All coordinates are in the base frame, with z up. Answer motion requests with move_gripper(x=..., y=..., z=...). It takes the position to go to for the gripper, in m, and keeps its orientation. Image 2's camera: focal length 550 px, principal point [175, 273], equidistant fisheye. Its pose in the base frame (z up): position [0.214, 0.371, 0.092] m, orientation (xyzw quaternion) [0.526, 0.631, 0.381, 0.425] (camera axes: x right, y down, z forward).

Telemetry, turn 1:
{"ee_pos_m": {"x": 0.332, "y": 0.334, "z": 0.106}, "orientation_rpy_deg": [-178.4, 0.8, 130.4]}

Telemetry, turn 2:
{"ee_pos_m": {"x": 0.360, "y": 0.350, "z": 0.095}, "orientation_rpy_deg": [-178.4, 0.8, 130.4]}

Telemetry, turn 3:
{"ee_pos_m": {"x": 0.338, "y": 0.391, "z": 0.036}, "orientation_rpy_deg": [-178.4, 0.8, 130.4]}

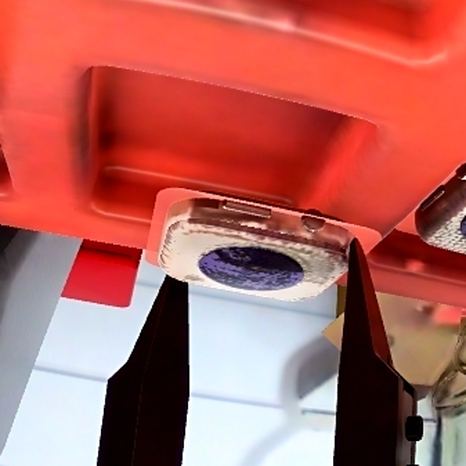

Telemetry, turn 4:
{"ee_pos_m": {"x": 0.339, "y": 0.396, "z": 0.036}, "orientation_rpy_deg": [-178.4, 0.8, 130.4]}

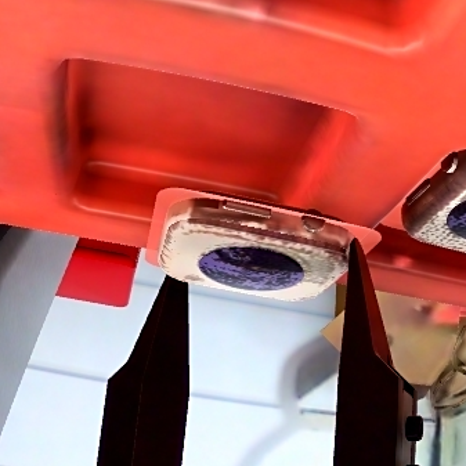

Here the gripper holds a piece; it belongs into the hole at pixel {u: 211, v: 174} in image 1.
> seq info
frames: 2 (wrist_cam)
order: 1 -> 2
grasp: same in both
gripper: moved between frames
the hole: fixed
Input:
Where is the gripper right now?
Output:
{"x": 0.339, "y": 0.396, "z": 0.036}
